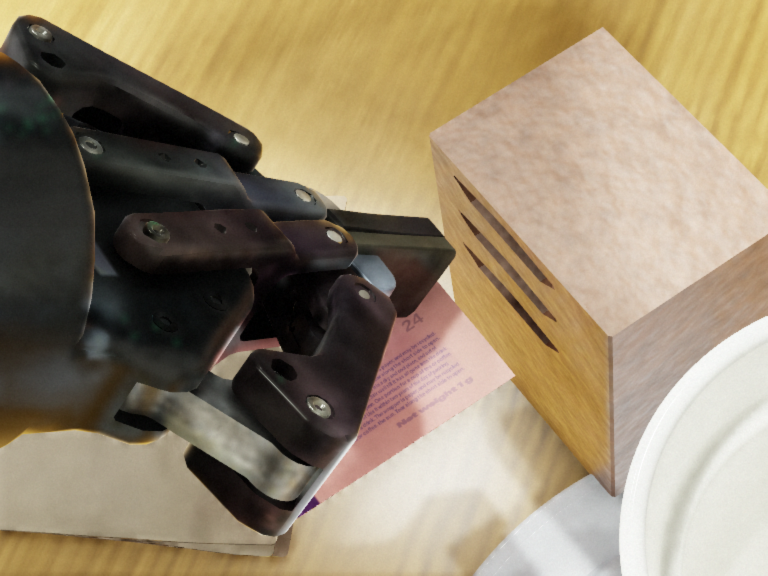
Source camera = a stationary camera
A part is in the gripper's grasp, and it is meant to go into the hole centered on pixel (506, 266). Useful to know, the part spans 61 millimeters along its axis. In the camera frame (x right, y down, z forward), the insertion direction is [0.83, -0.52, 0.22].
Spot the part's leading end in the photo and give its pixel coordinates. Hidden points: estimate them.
(471, 321)
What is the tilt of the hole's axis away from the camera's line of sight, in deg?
74°
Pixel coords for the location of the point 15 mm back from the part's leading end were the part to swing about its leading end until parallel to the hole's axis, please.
(417, 355)
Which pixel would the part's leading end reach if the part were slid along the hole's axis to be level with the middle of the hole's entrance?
(521, 288)
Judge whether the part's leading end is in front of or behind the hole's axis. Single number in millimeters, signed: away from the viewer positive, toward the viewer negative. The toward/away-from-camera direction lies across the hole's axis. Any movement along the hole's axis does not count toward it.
-0.7
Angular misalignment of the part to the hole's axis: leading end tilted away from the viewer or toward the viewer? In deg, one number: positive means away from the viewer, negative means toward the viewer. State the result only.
-4
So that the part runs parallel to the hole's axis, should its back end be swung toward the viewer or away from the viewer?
Toward
